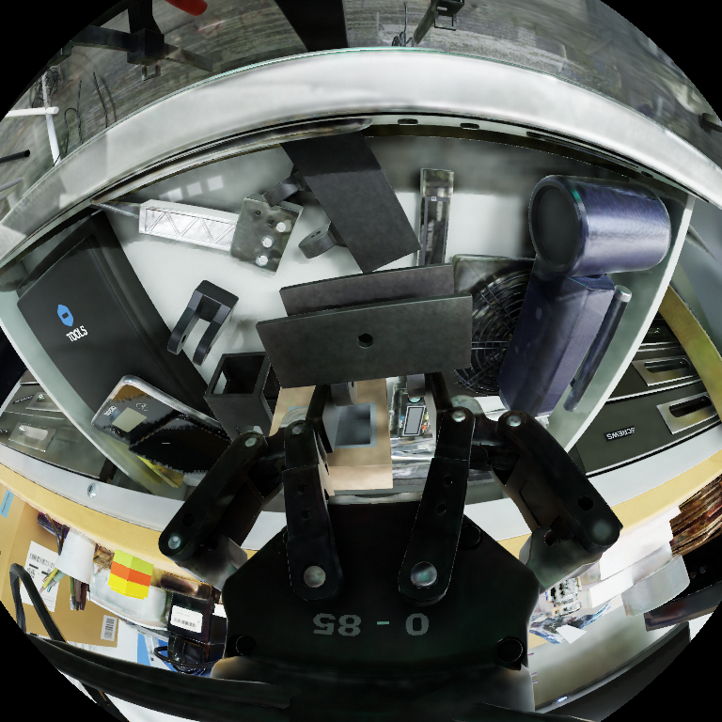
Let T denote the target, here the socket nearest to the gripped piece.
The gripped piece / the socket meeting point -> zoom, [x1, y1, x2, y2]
[240, 200, 570, 530]
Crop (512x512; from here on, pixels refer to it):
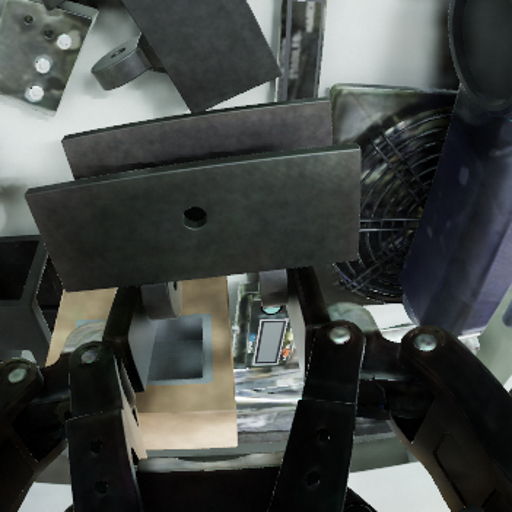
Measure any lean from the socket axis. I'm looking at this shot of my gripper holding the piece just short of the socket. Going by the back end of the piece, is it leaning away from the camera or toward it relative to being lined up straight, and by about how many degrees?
Away from the camera, 4.8°
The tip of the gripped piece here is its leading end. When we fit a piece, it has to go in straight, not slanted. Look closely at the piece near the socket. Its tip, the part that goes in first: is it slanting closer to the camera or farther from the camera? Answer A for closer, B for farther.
A
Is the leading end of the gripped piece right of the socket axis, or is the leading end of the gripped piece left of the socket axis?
Right
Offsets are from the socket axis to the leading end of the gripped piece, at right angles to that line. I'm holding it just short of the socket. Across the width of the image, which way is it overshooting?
To the right.
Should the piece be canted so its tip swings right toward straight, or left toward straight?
Left
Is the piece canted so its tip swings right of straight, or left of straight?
Right
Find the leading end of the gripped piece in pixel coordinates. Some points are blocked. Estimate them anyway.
(221, 303)
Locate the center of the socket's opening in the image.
(138, 349)
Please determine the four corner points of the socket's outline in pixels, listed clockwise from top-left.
(83, 323), (202, 317), (203, 379), (72, 382)
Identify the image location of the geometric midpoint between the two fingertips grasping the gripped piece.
(218, 275)
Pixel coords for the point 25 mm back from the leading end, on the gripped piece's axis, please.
(209, 240)
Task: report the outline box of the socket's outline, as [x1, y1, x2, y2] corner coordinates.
[72, 317, 203, 382]
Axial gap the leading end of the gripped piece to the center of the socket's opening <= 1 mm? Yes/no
No
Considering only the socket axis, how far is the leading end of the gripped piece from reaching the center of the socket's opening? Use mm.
18 mm
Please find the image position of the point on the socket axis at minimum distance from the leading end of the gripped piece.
(128, 316)
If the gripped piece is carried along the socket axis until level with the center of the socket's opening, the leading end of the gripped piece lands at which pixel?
(223, 337)
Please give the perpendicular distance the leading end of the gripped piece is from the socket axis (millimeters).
29
